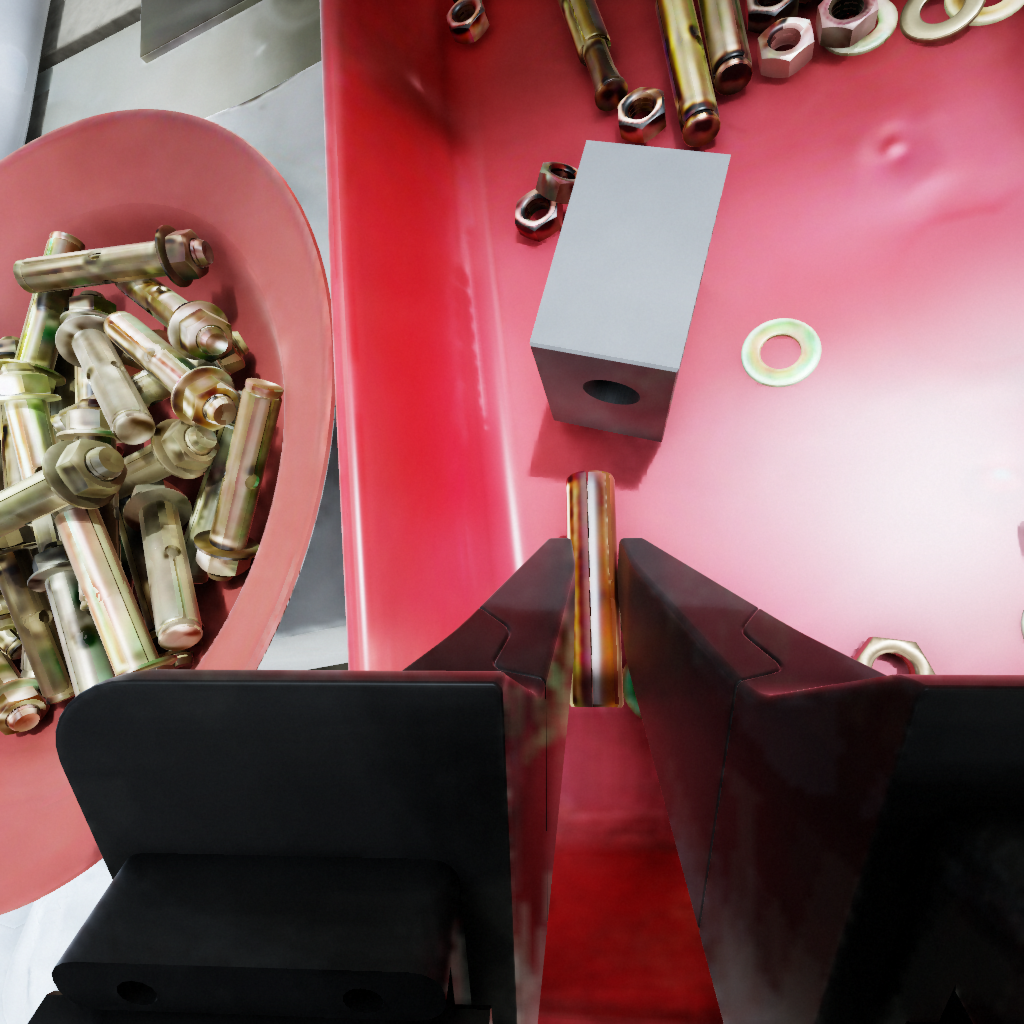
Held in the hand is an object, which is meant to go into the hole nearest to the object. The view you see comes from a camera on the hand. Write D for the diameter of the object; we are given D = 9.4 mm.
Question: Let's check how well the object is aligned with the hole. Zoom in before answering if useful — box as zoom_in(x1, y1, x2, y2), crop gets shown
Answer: zoom_in(430, 340, 780, 690)
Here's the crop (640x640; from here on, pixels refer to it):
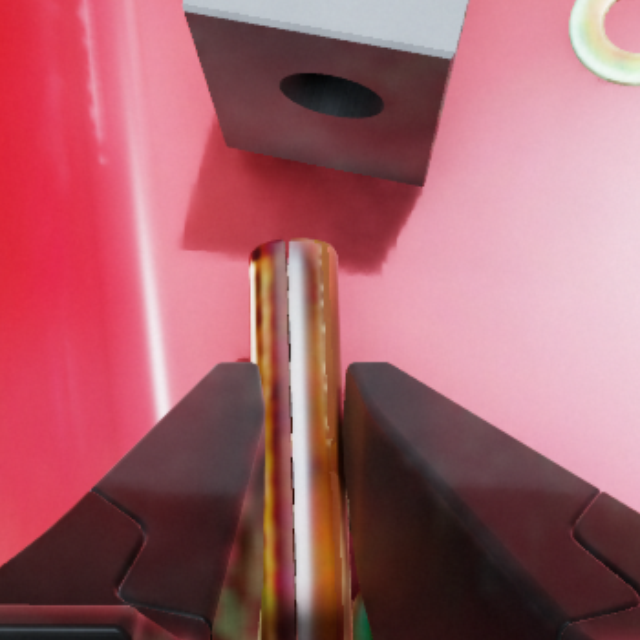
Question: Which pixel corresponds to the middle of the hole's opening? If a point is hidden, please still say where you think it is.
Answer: (331, 96)
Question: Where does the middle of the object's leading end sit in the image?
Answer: (292, 253)
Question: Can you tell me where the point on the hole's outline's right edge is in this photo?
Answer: (384, 108)
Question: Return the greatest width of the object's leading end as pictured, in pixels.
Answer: 88 px
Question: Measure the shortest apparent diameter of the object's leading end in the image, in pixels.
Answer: 31 px
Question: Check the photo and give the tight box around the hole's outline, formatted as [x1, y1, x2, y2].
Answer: [279, 73, 384, 118]
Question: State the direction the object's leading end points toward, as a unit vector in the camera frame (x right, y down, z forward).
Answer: [0.01, -0.95, 0.30]
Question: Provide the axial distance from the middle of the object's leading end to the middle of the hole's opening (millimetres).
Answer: 17.1 mm
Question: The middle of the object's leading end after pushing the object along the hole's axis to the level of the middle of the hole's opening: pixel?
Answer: (331, 104)
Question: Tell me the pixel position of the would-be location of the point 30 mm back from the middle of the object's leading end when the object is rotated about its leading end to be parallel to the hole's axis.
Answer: (221, 528)
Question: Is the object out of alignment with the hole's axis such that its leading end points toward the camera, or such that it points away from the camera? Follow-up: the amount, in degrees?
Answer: away, 9°
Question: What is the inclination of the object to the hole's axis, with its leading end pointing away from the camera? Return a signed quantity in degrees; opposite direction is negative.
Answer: 9
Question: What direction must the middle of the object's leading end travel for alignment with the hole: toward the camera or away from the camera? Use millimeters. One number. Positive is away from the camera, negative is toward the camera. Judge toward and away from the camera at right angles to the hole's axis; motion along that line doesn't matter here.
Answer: -2.4
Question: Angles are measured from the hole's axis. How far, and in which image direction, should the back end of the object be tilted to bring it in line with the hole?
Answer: 15° to the left
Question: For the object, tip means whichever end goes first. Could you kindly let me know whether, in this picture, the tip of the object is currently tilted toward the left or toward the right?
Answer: The tip is tilted toward the left.
